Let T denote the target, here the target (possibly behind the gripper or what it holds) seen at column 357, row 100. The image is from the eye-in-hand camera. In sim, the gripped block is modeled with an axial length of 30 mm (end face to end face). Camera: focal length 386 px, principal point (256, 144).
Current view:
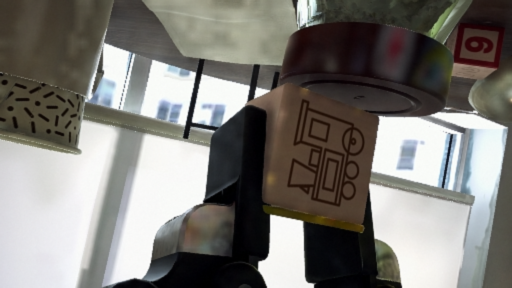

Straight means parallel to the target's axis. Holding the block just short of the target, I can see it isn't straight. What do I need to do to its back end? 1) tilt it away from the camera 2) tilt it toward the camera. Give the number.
1

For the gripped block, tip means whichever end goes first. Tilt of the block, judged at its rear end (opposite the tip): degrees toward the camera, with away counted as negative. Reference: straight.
5°

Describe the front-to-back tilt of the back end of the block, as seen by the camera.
Leaning toward the camera

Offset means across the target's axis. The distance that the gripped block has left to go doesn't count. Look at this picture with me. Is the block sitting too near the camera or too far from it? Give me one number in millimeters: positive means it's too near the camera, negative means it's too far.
+3.0 mm

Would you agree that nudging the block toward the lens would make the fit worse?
Yes

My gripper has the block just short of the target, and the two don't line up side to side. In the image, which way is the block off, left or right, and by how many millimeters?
Left, 12.8 mm
